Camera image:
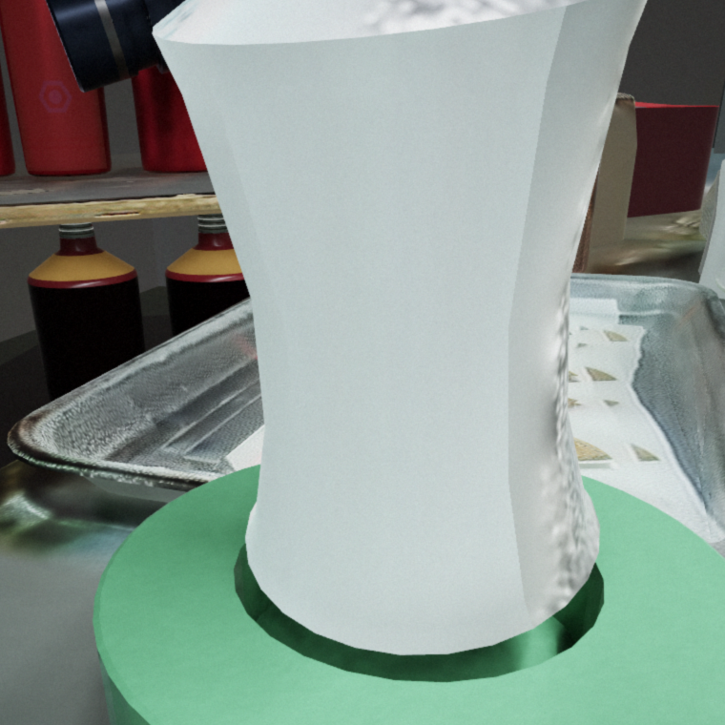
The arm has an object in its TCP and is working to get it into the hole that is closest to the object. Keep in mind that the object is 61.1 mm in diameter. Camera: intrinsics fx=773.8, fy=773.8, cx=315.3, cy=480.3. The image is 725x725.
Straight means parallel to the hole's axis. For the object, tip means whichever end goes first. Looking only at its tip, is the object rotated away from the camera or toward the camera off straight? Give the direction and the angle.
Away from the camera, 13°
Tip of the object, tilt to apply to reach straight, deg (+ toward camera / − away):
13°
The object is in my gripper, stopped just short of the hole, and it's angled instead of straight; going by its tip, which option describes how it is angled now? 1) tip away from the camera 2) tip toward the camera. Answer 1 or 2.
1
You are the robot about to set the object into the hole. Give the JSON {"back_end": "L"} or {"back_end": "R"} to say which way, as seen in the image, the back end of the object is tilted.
{"back_end": "L"}
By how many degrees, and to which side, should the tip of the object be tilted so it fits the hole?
4° to the left
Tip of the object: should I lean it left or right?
Left.
